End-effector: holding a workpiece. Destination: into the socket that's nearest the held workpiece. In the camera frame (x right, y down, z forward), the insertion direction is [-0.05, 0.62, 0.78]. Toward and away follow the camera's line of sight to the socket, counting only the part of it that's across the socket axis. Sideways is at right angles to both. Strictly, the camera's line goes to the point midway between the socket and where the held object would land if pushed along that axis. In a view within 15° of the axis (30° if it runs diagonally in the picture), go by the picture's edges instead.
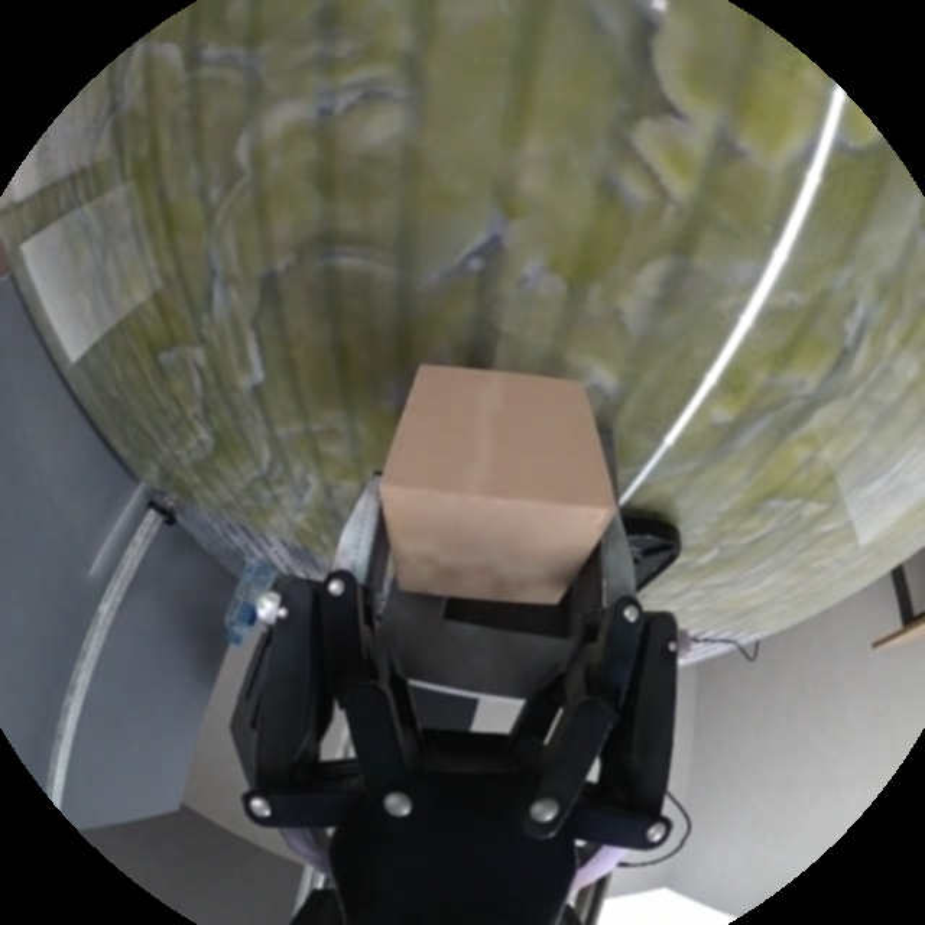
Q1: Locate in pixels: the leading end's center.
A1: (483,535)
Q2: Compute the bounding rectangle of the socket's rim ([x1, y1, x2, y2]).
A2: [438, 490, 596, 641]
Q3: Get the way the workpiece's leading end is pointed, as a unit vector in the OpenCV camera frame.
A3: [-0.06, 0.70, 0.71]
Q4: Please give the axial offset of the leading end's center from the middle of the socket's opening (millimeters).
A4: 4.4 mm
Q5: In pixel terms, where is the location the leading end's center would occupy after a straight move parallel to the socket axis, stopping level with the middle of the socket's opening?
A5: (482,539)
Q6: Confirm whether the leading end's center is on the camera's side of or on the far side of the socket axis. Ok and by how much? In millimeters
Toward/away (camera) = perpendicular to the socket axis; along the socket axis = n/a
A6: far side, 3.1 mm
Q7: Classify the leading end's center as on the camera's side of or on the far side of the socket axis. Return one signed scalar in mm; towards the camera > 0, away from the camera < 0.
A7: -3.1
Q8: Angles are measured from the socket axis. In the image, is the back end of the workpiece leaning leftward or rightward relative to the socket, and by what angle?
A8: Leftward, 2°
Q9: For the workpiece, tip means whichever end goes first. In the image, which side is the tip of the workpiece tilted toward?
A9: Right
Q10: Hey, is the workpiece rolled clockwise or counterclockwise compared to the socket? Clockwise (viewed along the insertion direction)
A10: counterclockwise
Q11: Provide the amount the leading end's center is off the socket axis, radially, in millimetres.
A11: 21.6 mm
